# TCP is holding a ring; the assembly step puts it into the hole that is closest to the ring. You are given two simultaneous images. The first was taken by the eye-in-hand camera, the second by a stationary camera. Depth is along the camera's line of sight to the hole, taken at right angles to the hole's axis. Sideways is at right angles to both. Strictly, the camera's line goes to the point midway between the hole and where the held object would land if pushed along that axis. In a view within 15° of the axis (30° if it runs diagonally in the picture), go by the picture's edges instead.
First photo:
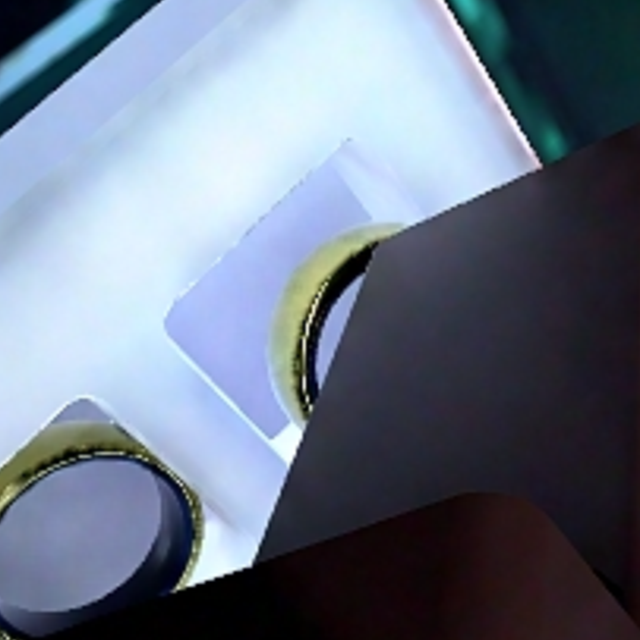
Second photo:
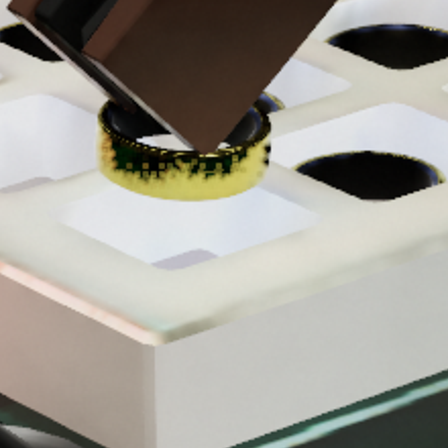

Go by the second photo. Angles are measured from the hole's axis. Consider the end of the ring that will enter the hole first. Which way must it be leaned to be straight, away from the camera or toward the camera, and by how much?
Toward the camera, 3°
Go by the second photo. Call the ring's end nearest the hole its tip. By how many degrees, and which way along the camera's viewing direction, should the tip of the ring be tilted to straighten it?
3° toward the camera
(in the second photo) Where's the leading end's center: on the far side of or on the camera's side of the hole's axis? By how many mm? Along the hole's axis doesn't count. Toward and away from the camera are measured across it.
Far side, 0.1 mm
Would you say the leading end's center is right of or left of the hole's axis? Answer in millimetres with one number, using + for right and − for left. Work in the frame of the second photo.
-0.3
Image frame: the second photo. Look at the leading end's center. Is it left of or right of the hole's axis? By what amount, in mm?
Left, 0.3 mm
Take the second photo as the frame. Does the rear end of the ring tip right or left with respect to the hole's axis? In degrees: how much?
Right, 4°
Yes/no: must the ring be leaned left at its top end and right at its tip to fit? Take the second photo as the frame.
yes
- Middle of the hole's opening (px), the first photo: (338, 317)
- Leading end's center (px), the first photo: (377, 337)
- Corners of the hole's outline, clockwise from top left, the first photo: (154, 323), (359, 128), (489, 312), (319, 492)
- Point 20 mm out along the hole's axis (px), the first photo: (449, 375)
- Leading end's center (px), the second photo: (181, 166)
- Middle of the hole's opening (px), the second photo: (184, 216)
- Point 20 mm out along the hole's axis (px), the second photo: (182, 77)
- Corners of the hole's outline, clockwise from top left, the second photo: (42, 212), (199, 162), (327, 219), (169, 272)
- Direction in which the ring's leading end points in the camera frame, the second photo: [-0.05, 0.91, 0.42]
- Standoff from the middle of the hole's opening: 7.1 mm
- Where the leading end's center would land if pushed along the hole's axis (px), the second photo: (182, 215)
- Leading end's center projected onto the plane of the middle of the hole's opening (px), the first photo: (341, 318)
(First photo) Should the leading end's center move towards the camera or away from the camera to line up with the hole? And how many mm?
Towards, 0.4 mm
